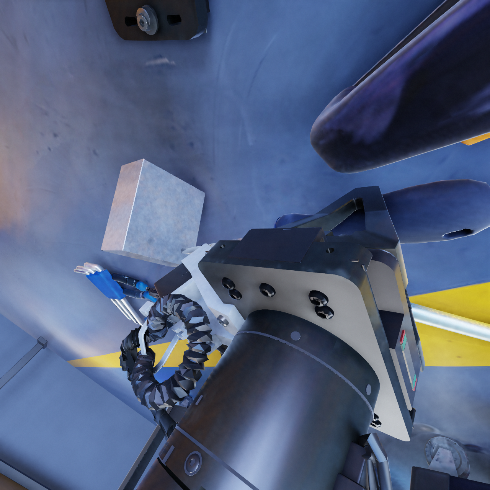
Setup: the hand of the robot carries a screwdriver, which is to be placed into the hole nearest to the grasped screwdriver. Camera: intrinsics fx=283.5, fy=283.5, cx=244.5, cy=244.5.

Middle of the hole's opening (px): (183, 251)
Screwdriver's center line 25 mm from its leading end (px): (203, 249)
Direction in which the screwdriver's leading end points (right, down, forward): [-0.83, 0.12, 0.55]
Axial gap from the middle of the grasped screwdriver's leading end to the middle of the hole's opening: 7.7 mm
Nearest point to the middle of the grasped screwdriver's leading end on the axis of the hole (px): (189, 251)
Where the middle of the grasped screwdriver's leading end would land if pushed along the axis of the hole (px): (176, 252)
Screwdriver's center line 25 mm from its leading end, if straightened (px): (202, 252)

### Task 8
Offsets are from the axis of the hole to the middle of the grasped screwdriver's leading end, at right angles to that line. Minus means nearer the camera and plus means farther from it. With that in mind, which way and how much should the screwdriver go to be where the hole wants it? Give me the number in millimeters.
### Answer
+8.0 mm

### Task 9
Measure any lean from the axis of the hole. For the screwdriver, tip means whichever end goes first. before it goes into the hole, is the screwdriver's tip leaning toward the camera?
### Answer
yes

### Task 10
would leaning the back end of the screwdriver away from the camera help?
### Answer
no

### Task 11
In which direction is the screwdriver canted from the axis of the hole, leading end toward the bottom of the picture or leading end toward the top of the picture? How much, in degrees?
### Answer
6.5° down

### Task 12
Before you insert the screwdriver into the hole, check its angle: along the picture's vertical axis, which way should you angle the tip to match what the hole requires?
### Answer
Up
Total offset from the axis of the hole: 8.1 mm
